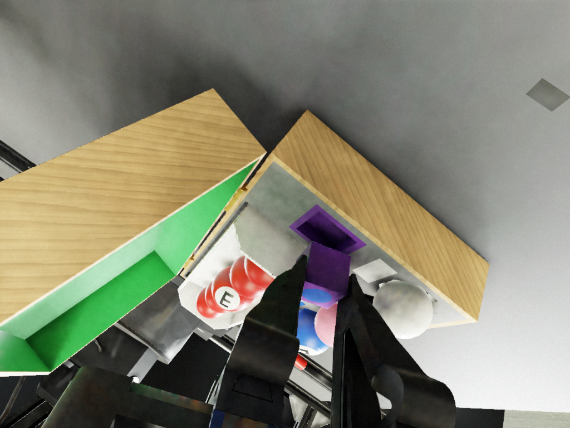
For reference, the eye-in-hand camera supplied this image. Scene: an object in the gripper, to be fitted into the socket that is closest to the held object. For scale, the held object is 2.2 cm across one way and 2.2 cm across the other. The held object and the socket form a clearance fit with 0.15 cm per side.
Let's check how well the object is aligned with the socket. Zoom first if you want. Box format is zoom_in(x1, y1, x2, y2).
zoom_in(240, 180, 370, 310)
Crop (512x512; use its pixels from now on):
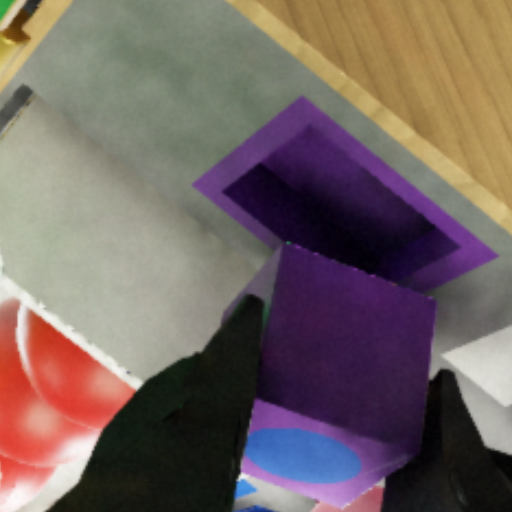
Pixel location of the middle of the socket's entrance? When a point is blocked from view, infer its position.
(336,218)
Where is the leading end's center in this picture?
(327,304)
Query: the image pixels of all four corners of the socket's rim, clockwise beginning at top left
(220,189), (311,123), (464,250), (358,301)
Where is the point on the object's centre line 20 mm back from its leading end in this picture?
(303,441)
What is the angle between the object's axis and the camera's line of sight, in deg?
59°
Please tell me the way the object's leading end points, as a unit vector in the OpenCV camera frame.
[0.21, -0.78, 0.59]
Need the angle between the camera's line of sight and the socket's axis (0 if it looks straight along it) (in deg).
57°
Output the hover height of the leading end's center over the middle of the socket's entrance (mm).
8 mm
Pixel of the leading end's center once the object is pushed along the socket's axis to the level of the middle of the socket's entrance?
(350,261)
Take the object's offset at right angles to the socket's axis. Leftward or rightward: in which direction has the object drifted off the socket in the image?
Rightward
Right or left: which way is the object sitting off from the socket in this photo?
right
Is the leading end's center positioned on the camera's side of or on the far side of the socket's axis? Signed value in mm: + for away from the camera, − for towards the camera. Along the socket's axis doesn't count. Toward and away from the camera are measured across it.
7
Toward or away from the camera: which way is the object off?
Away from the camera
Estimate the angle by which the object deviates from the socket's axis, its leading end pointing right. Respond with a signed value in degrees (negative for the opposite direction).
-16
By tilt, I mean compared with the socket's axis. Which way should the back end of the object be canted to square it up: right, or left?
It should be canted left.
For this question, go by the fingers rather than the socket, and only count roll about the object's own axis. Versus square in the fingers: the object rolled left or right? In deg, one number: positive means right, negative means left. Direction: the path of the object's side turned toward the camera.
2
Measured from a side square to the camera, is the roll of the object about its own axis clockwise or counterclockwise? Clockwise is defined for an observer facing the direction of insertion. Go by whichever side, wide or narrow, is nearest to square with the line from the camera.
clockwise
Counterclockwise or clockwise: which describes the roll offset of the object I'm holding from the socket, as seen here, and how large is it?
Counterclockwise, 9°.
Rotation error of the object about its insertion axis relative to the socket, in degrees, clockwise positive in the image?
-9
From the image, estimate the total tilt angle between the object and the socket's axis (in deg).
16°
